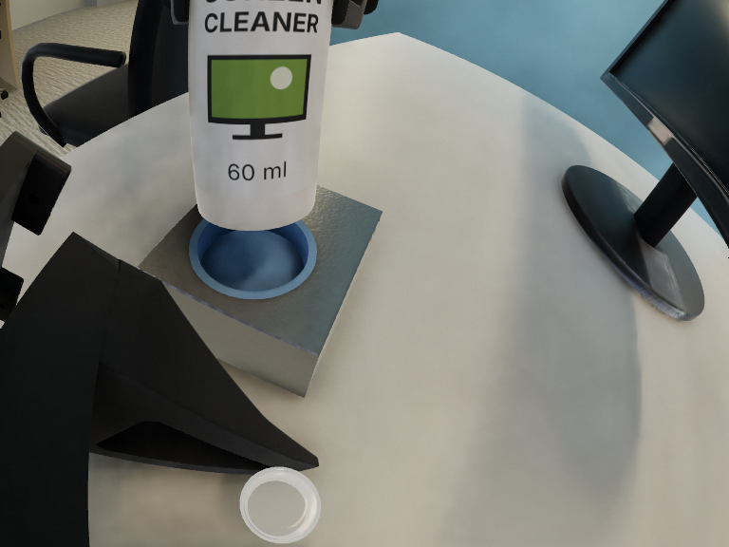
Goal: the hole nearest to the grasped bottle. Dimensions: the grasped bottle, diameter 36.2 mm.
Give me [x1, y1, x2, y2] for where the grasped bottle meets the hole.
[10, 0, 450, 440]
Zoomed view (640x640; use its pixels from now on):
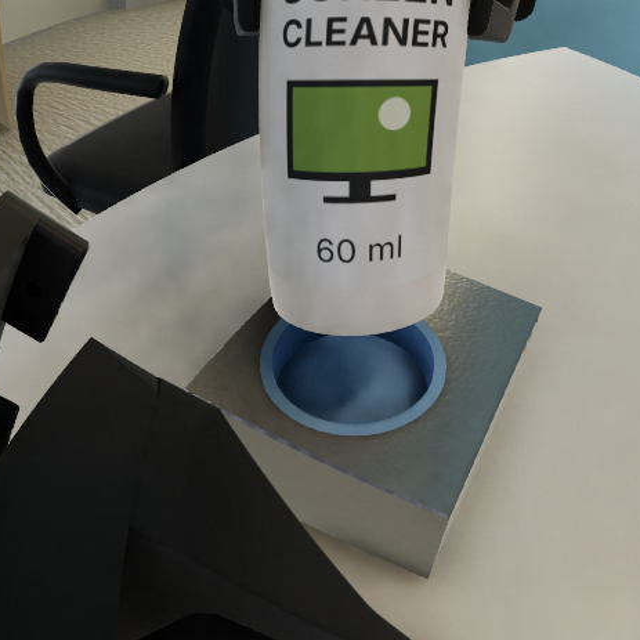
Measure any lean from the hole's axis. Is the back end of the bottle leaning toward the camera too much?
No
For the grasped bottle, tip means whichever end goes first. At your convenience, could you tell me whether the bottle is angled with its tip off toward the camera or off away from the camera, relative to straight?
Toward
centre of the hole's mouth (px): (353, 357)
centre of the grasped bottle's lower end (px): (357, 292)
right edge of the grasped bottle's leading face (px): (442, 291)
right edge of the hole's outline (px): (434, 360)
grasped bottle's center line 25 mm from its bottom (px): (357, 175)
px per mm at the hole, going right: 4.2
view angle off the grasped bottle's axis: 62.8°
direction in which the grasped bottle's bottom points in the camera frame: [-0.13, 0.78, 0.61]
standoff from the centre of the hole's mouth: 19.6 mm
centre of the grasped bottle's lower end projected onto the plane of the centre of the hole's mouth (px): (353, 357)
